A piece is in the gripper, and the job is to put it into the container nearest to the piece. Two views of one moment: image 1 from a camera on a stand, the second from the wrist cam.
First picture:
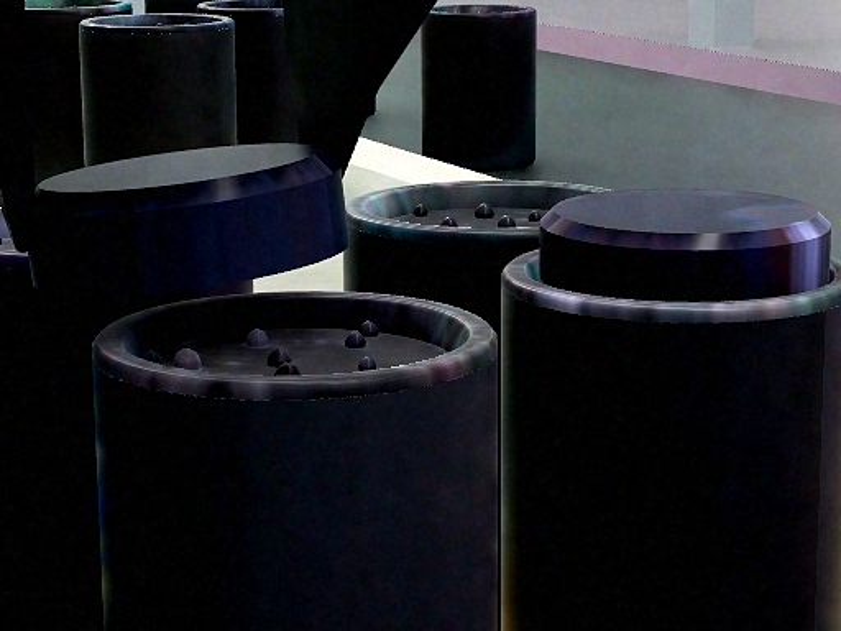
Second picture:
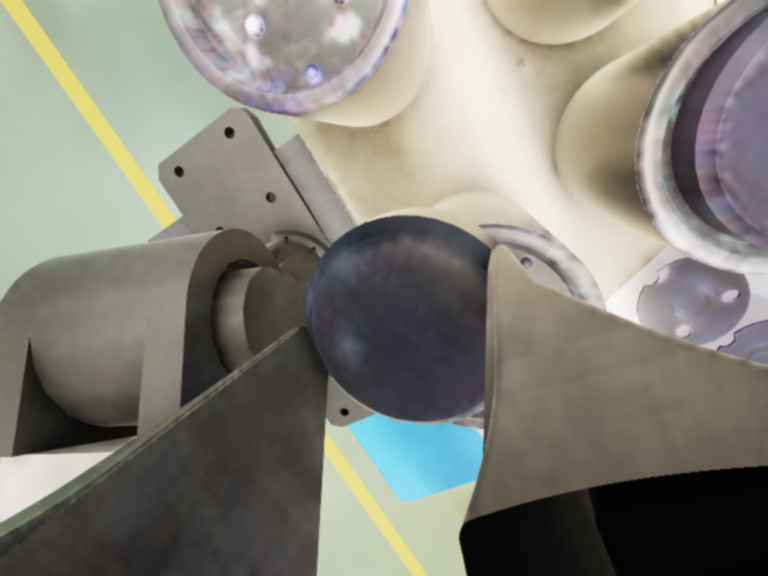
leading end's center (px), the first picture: (192, 262)
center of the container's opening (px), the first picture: (295, 331)
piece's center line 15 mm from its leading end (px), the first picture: (181, 181)
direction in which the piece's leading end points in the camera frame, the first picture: [0.12, 0.97, 0.19]
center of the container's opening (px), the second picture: (485, 338)
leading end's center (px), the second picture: (418, 308)
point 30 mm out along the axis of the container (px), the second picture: (494, 392)
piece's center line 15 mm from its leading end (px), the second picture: (407, 329)
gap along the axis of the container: 9.9 mm
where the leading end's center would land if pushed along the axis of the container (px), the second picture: (421, 296)
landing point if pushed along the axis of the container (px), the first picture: (194, 314)
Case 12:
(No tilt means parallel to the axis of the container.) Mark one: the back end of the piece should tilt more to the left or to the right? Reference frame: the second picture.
right
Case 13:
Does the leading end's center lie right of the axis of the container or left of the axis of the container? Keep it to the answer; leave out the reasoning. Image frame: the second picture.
left
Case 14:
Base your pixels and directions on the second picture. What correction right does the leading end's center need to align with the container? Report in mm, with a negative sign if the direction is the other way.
20.1
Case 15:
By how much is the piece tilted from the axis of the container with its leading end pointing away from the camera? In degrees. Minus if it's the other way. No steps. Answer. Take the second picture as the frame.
1
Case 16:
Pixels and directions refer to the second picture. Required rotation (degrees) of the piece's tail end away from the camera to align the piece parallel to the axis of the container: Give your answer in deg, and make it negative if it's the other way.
1
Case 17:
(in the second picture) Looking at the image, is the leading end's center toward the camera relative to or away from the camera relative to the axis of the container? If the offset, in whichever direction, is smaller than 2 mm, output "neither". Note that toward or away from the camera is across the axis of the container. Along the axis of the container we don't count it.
toward
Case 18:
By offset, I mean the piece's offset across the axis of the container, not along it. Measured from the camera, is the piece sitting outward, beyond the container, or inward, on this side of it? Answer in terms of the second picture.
Inward
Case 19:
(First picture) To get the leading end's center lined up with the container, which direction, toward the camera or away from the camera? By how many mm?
toward, 16.1 mm
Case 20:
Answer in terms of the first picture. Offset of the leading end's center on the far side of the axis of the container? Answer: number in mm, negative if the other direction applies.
16.1
